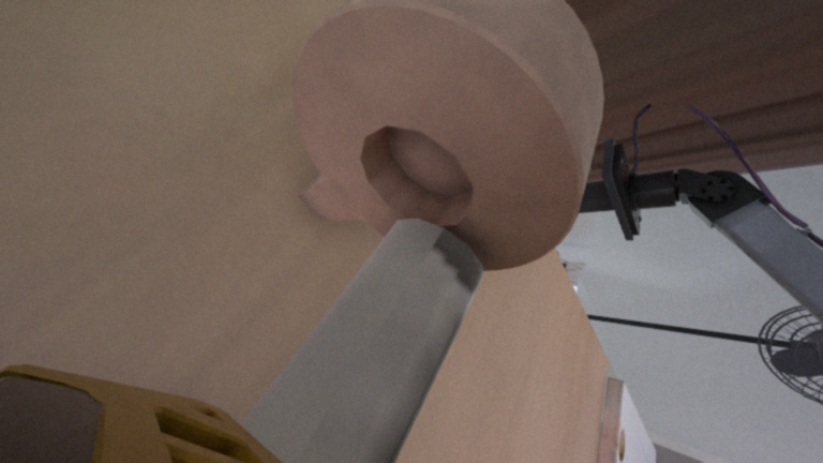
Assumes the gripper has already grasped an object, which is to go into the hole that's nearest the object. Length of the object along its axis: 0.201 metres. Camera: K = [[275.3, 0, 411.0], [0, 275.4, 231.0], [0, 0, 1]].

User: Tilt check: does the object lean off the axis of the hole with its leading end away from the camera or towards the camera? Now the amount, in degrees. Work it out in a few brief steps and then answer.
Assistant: If it were straight, the object would be seen about 62° from end-on
It's seen about 62° from end-on
Its rear end leans 62 - 62 = 0°
=> 0°

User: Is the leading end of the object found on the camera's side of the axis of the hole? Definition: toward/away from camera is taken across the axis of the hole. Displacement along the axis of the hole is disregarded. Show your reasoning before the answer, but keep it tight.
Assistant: Leading end at [434, 254], hole at [413, 183]
Gap along the axis ≈ 4.1 mm
Pushed straight in, it lands at [441, 242]
Its miss has a component of 35.3 px away from the camera
Scale that way ≈ 2.29 px/mm
Offset = 35.3 / 2.29 = 15.4 mm
=> no

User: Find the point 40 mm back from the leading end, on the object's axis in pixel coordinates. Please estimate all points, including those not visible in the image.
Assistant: [335, 411]

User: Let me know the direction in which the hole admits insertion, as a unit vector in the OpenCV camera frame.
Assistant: [0.47, -0.73, 0.49]

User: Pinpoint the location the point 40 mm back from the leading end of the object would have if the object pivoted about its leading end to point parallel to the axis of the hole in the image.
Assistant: [344, 418]
